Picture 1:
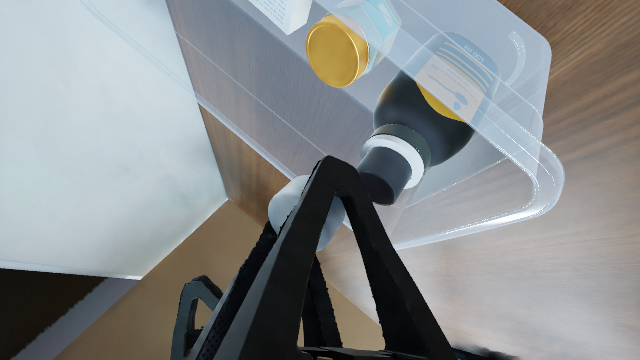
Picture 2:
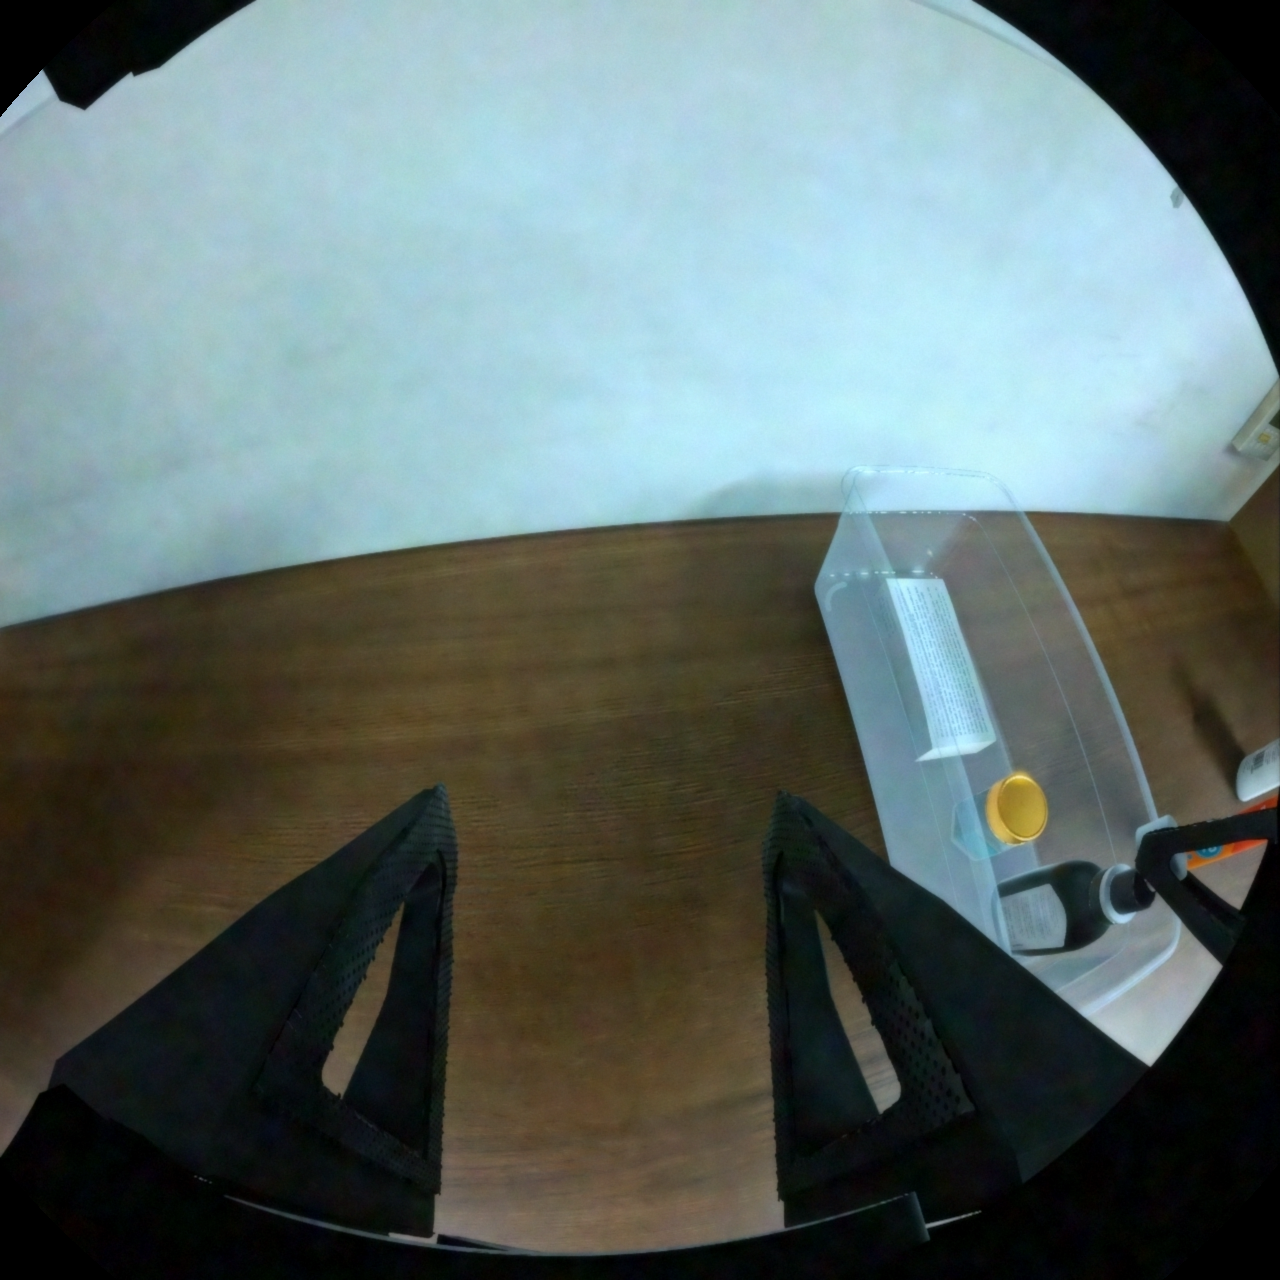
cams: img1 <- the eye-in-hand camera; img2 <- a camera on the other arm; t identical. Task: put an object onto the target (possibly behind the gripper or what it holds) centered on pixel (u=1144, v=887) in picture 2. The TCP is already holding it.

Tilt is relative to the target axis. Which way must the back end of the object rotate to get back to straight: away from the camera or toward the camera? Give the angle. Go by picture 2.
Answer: Toward the camera, 22.7°

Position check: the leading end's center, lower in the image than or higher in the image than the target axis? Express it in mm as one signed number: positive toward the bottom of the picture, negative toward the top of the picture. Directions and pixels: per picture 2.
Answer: -12

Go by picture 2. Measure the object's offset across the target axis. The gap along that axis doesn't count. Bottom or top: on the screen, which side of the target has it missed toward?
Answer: top

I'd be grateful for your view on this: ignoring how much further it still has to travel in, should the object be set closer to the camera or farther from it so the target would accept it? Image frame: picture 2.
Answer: farther

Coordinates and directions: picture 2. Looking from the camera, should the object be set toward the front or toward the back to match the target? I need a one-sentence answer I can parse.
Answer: It should be set toward the back.

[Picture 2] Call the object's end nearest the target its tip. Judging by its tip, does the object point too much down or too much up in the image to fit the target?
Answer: down

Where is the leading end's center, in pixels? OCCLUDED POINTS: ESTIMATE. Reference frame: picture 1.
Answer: (314, 204)

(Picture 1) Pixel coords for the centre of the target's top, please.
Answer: (372, 187)

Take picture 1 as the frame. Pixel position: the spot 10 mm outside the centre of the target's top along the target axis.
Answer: (360, 204)

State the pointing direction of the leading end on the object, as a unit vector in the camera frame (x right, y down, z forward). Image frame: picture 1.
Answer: [0.46, -0.46, 0.76]

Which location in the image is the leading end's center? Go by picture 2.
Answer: (1147, 859)

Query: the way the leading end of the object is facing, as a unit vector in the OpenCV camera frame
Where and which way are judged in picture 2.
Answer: [-0.44, 0.51, 0.74]

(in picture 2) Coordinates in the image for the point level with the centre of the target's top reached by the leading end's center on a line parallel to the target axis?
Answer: (1120, 867)

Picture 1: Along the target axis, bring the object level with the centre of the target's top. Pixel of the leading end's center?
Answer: (335, 178)

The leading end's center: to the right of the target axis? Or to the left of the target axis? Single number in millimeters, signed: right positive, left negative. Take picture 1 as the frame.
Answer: -16

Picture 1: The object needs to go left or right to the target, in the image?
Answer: Right
